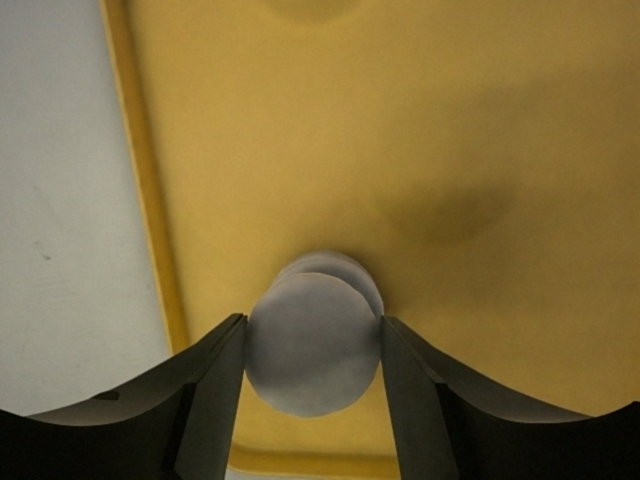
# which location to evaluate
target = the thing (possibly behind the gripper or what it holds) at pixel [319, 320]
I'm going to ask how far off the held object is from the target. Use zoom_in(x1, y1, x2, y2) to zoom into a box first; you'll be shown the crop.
zoom_in(170, 220, 390, 440)
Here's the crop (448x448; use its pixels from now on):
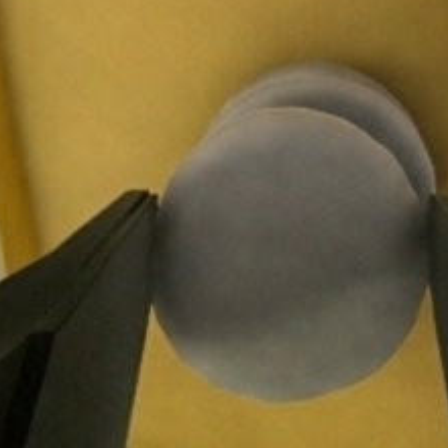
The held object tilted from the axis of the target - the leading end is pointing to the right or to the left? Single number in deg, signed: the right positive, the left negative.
-8
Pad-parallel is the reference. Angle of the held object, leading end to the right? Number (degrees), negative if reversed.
-2
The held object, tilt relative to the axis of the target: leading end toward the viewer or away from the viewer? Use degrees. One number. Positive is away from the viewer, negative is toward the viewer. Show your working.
Leading end at [288, 249]
10 mm back along its center line: [290, 265]
If it were straight, that would be at [278, 276]
The difference has a component of 13.1 px toward the viewer
At about 4.93 px/mm, that's 13.1 / 4.93 = 2.7 mm
Its rear end leans asin(2.7 / 10) = 16° that way, so its leading end points away from the viewer
Answer: 16
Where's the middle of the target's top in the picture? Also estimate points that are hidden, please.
[303, 205]
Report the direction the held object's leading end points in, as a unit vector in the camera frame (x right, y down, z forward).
[-0.06, -0.03, 1.00]
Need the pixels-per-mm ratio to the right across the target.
4.6
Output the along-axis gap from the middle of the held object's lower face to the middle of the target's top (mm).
20.0
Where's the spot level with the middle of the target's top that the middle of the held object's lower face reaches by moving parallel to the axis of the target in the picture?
[304, 203]
